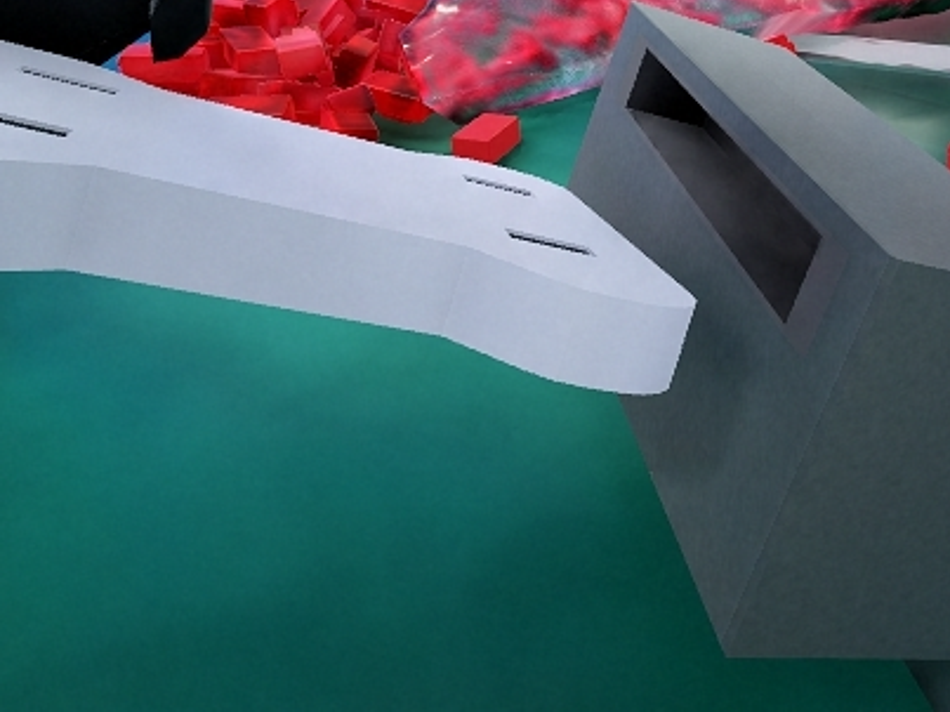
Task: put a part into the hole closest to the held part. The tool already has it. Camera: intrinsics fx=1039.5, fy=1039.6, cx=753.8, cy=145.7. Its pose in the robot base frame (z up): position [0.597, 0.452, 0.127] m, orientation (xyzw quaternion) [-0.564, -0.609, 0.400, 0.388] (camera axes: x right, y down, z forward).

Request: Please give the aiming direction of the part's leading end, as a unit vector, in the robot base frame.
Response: [-0.36, 0.85, -0.38]

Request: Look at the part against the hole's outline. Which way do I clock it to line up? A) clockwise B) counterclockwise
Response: A

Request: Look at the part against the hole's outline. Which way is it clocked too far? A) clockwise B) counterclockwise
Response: B

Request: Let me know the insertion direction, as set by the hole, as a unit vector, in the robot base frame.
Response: [-0.38, 0.85, -0.36]

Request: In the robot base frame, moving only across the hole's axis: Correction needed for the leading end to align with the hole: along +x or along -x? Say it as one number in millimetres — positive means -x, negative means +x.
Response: 7.6

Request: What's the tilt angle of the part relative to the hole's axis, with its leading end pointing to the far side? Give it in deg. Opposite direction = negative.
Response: 0

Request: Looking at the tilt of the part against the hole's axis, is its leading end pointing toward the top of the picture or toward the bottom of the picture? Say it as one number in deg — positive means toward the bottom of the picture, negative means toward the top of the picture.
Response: 2

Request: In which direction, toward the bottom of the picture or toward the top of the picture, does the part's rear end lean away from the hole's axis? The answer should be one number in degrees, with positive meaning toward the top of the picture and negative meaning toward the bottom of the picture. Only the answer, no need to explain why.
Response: 2

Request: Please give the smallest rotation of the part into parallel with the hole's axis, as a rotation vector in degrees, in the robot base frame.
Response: [1, 1, 1]

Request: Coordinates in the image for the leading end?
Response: (610, 267)

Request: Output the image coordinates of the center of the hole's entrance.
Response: (701, 157)

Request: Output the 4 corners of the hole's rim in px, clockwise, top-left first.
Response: (646, 47), (822, 236), (785, 325), (625, 107)

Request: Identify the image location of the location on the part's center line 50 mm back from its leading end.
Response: (205, 178)

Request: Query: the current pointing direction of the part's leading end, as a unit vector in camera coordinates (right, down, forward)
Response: [0.86, 0.25, 0.44]

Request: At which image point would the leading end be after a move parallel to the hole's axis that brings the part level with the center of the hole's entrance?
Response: (673, 279)
